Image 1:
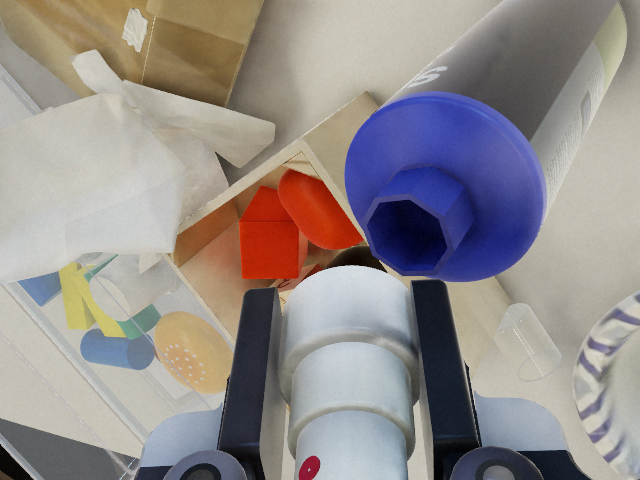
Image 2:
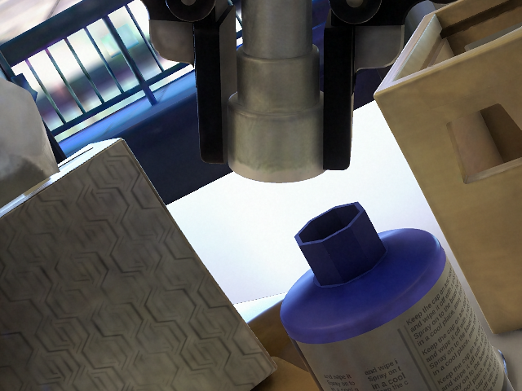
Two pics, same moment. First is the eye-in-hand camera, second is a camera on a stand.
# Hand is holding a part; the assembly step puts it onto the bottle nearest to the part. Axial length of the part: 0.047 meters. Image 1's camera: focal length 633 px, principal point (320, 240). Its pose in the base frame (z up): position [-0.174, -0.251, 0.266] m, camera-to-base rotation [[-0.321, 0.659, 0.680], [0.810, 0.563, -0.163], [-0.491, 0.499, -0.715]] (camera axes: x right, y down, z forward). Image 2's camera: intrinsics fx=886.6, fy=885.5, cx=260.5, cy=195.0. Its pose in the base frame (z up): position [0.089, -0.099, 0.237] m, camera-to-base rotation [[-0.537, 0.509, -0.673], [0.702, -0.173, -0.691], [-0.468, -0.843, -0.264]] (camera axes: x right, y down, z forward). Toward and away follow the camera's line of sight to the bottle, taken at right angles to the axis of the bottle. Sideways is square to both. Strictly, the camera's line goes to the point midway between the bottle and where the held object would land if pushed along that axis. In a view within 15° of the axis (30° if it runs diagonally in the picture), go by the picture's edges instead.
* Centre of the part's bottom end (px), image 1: (350, 318)
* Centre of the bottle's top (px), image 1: (406, 237)
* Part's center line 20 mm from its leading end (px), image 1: (352, 394)
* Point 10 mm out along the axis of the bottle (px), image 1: (387, 260)
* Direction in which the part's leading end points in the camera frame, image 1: [0.02, -0.58, 0.82]
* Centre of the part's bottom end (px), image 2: (279, 162)
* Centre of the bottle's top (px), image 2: (328, 222)
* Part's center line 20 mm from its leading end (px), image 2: (279, 91)
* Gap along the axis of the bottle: 23.4 mm
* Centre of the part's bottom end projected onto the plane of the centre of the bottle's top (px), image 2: (319, 235)
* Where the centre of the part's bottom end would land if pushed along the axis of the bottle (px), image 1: (397, 258)
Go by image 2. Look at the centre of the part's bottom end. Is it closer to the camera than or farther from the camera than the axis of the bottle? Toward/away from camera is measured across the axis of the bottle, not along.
Closer
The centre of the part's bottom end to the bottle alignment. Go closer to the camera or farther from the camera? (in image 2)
Farther
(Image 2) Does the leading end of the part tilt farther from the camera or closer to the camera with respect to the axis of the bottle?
Farther
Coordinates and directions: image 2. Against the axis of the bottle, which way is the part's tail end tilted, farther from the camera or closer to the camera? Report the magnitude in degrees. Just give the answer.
12° closer
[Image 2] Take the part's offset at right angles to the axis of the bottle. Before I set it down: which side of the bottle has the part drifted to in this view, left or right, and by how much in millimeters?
Left, 4.0 millimeters
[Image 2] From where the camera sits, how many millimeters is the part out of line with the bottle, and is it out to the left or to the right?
4.0 mm, to the left
